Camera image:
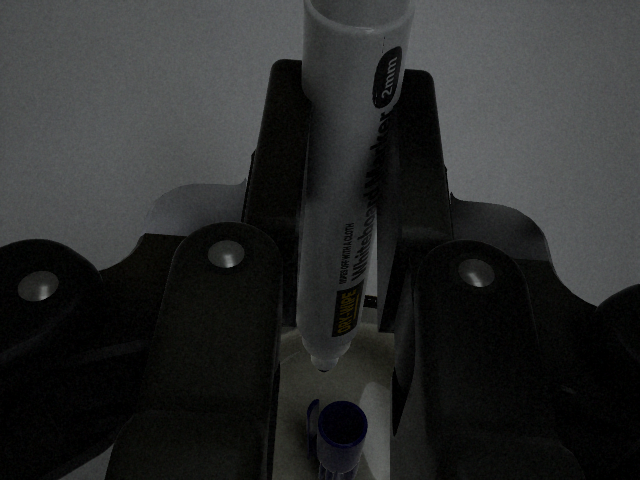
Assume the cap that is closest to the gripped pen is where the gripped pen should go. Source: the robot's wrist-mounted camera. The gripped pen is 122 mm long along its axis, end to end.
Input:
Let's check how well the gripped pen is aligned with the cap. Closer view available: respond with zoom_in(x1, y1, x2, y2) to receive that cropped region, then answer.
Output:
zoom_in(260, 280, 430, 450)
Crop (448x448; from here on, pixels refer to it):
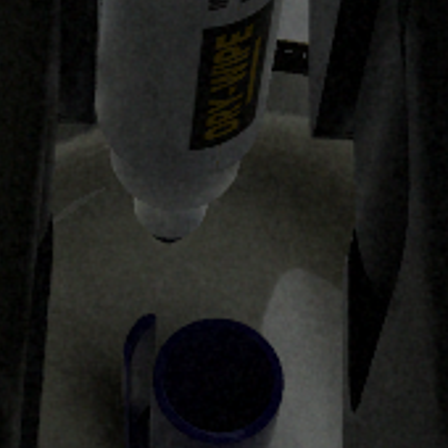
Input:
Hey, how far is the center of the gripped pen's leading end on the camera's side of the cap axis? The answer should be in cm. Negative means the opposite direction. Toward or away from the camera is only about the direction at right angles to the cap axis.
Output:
-0.01
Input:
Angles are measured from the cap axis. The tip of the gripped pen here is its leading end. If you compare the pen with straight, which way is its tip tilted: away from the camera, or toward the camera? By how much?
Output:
Away from the camera, 3.4 degrees
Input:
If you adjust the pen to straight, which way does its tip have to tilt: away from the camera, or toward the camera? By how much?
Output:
Toward the camera, 3.4 degrees
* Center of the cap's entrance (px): x=218, y=378
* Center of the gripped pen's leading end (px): x=167, y=236
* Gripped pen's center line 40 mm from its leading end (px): x=186, y=38
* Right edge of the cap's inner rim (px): x=273, y=385
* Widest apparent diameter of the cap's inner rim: 111 px
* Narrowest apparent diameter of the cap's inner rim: 104 px
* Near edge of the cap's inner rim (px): x=213, y=432
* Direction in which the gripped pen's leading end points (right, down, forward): [-0.04, 0.58, 0.81]
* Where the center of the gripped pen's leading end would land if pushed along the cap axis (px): x=156, y=370
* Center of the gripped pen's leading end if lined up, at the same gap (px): x=237, y=246
